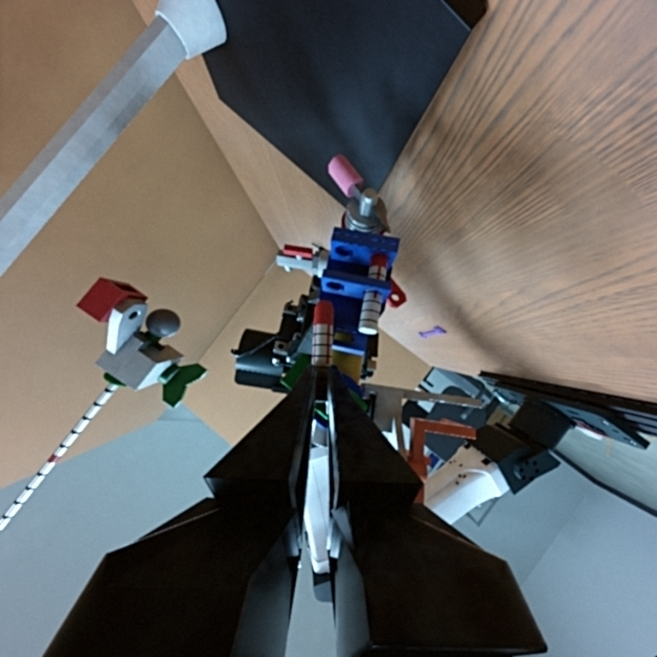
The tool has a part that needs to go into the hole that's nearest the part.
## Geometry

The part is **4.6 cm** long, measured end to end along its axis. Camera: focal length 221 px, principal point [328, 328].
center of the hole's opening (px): [335, 286]
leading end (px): [324, 302]
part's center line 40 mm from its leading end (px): [321, 386]
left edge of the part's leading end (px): [316, 302]
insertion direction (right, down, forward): [0.21, -0.95, 0.22]
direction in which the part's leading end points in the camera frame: [0.03, -0.98, 0.21]
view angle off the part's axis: 71 degrees
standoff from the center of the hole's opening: 12 mm
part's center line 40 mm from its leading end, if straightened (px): [305, 385]
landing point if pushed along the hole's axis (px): [329, 280]

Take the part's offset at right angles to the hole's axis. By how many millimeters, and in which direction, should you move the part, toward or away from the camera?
6 mm away from the camera

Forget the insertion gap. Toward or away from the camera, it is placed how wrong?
Too much toward the camera

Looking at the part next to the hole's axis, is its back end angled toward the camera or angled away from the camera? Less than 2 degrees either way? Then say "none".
none

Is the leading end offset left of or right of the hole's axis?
left

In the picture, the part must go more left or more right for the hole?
More right

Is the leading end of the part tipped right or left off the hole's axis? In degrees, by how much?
left, 10 degrees

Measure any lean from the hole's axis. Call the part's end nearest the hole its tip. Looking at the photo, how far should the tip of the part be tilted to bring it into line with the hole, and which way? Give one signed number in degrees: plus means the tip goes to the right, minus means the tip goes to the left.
10°
